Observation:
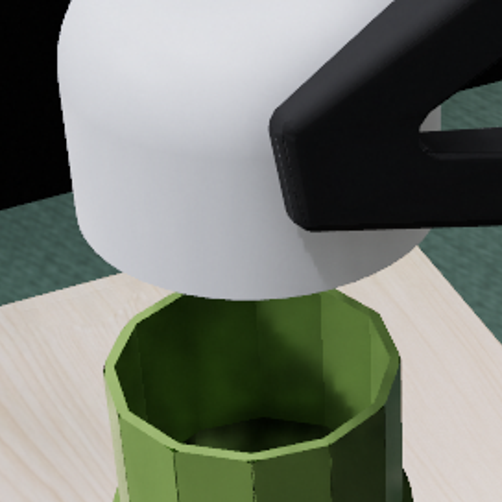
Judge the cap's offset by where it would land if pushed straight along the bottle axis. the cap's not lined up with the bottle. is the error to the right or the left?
to the right
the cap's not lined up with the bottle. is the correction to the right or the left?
to the left
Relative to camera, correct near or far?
Near
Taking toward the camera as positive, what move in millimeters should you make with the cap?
1.0 mm
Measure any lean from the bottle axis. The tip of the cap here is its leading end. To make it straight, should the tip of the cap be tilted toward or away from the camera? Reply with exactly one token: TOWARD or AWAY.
AWAY
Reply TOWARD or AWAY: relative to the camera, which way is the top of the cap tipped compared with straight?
AWAY
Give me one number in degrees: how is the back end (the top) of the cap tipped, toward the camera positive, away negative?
-3°
